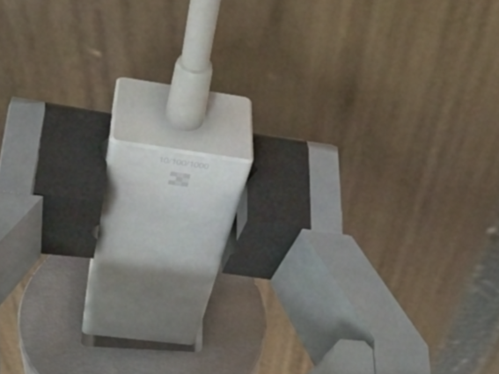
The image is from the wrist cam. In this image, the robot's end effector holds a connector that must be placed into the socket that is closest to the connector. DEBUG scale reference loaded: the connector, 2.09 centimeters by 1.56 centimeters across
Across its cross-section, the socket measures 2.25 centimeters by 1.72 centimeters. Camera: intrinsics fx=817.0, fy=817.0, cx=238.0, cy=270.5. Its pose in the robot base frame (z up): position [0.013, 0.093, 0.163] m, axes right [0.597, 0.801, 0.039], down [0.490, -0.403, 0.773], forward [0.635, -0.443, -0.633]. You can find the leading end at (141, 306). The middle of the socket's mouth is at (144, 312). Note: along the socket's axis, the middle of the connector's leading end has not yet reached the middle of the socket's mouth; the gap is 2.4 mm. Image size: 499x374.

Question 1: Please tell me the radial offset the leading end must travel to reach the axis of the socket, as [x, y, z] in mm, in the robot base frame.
[0.5, 0.5, -0.5]
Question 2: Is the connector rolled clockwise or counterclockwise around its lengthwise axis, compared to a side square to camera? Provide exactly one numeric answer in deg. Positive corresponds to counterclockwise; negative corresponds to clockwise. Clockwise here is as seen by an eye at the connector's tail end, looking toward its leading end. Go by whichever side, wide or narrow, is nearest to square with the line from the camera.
7
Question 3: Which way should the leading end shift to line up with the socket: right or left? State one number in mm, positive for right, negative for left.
0.7
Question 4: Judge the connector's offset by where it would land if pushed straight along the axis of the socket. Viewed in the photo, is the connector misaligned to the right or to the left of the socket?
Left
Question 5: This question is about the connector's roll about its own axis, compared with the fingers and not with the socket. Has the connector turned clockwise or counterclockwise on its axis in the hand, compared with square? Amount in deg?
clockwise, 1°
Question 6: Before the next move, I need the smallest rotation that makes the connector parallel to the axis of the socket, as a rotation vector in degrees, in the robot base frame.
[-2, -2, 6]
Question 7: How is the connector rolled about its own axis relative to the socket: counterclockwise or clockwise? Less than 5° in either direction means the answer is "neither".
neither
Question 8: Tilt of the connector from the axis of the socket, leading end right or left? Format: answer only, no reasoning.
left
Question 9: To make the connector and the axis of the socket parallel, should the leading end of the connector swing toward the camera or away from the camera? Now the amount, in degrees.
toward, 2°
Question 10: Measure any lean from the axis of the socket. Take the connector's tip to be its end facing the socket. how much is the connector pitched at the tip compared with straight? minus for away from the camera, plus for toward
-2°
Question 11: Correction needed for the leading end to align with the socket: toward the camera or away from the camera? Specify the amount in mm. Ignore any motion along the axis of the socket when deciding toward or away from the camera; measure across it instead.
away, 0.5 mm
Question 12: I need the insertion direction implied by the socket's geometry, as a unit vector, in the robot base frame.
[0.73, -0.68, 0.00]
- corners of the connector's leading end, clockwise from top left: (89, 267), (195, 279), (194, 347), (81, 335)
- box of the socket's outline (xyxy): [80, 273, 203, 352]
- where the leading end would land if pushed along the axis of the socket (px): (140, 313)
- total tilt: 6°
